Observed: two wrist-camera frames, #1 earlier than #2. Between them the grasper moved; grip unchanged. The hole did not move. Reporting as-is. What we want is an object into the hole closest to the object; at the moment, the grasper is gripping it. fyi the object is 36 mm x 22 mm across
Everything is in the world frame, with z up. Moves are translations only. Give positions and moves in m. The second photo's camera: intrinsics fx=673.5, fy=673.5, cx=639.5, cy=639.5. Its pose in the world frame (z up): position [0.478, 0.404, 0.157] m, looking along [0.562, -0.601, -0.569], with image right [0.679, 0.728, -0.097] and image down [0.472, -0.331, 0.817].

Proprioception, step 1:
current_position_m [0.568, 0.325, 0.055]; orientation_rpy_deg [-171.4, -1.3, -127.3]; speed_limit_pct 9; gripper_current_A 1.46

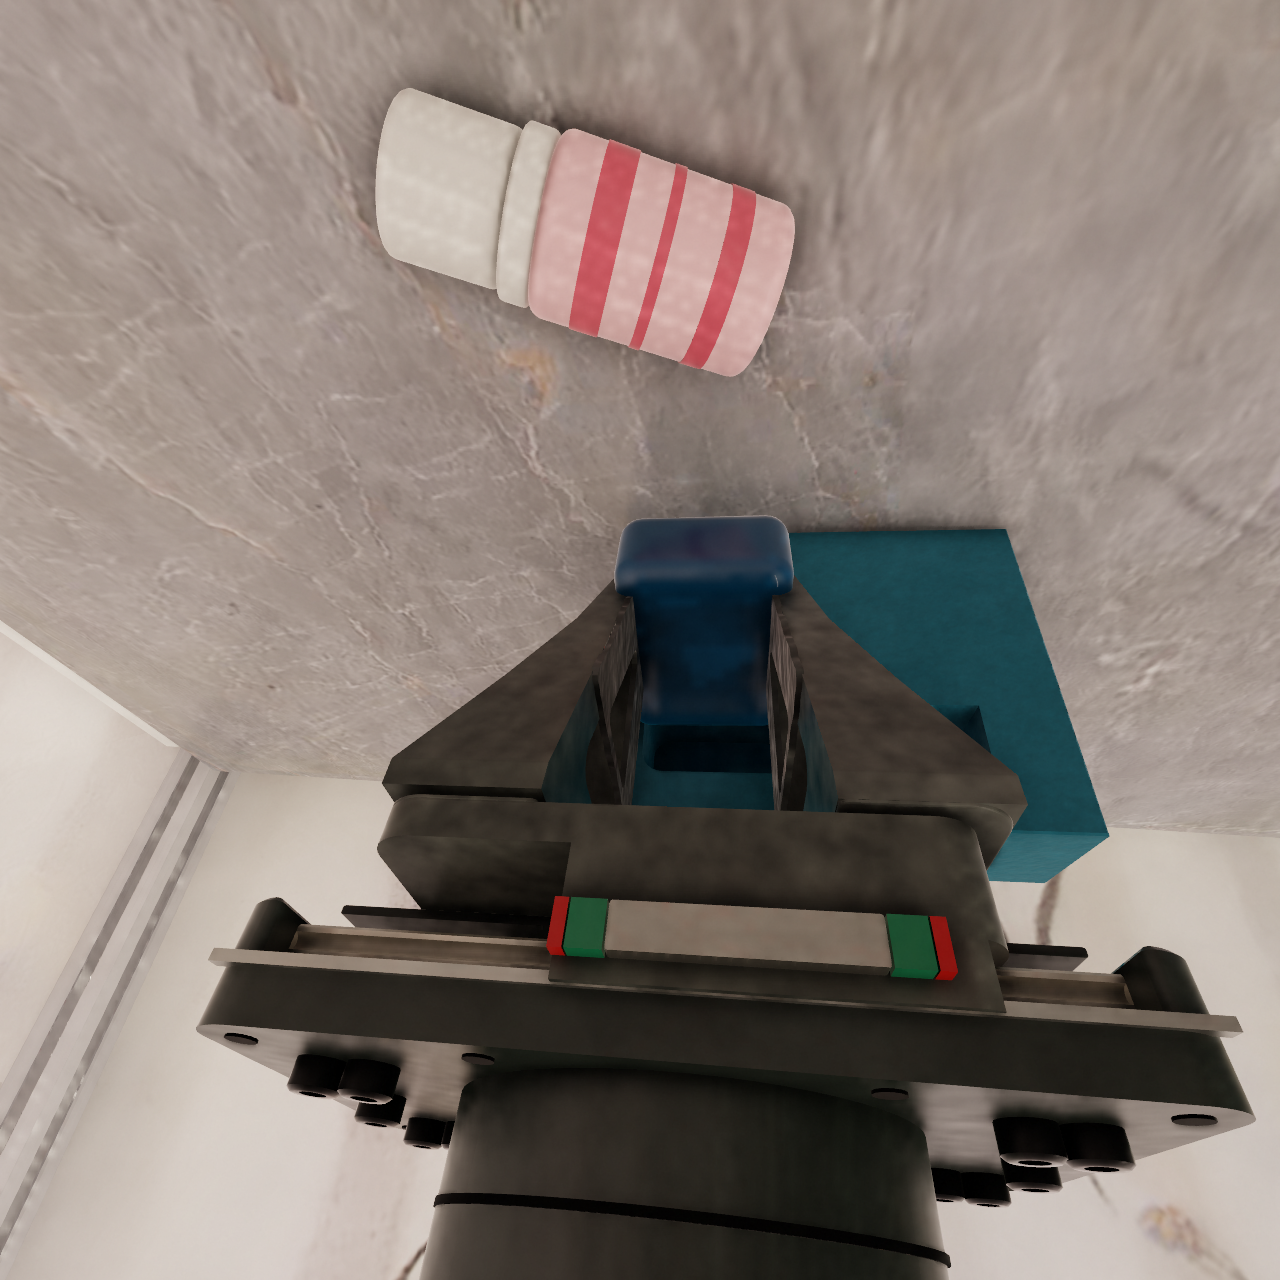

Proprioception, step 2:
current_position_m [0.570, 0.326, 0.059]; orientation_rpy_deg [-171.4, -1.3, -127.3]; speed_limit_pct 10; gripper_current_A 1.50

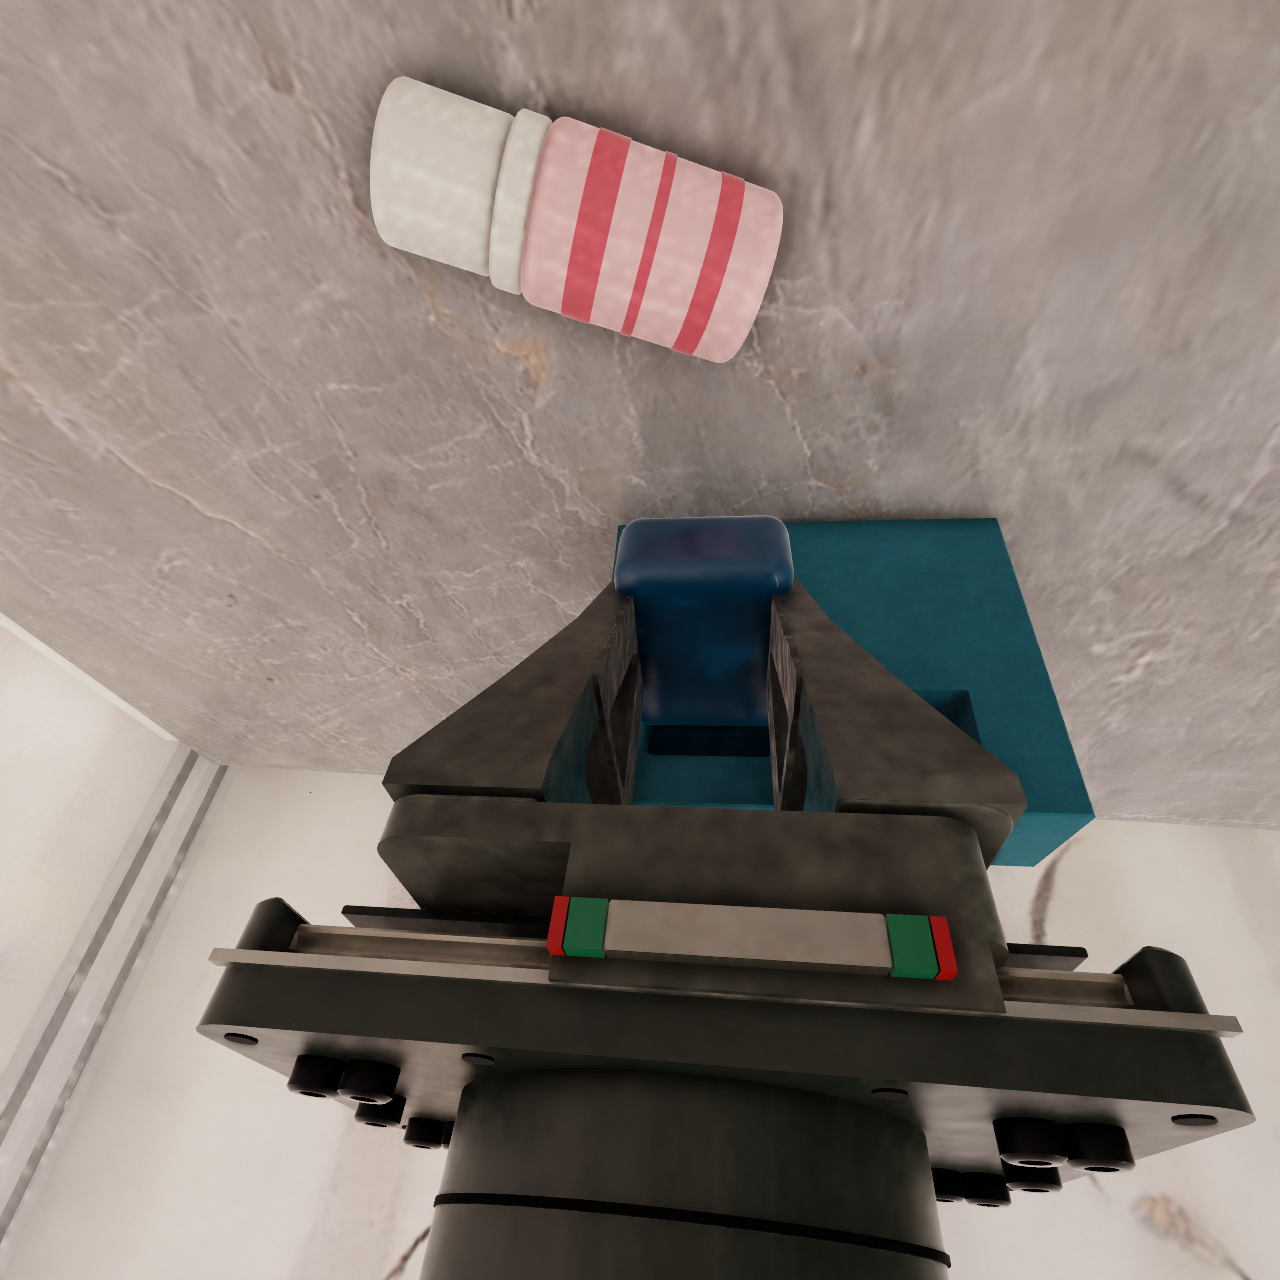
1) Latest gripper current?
1.50 A
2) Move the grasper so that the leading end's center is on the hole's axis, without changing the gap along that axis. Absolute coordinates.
[0.570, 0.326, 0.061]
